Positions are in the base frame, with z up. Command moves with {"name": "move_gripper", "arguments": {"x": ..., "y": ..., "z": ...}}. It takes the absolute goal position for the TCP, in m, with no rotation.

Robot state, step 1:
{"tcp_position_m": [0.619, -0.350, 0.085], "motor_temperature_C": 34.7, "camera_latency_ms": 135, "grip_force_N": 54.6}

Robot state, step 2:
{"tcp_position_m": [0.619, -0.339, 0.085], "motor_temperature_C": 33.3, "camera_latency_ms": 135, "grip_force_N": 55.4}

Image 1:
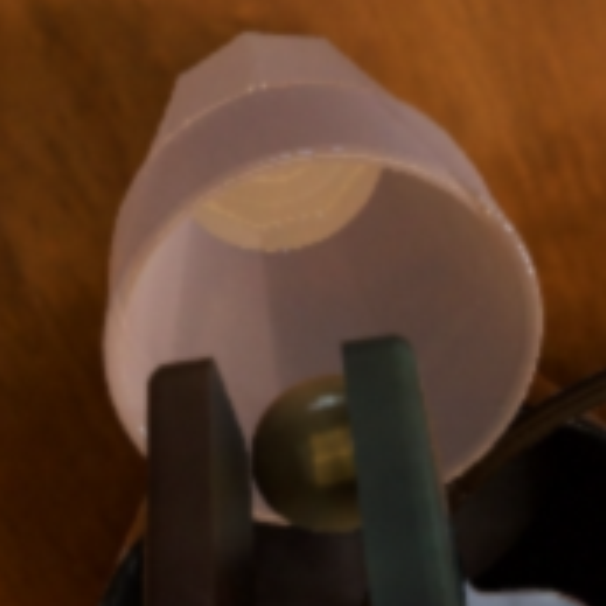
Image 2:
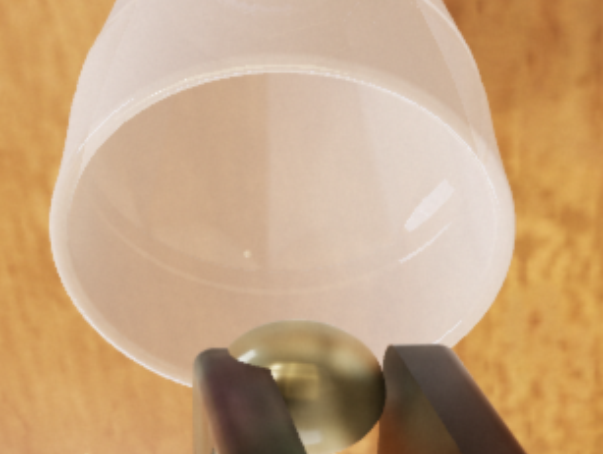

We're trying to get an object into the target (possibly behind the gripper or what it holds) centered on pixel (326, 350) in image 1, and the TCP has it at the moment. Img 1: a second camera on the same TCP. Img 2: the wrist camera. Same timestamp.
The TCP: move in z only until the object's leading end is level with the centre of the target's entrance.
{"name": "move_gripper", "arguments": {"x": 0.619, "y": -0.339, "z": 0.068}}
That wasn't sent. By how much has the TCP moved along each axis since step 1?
[0.000, 0.011, 0.000]
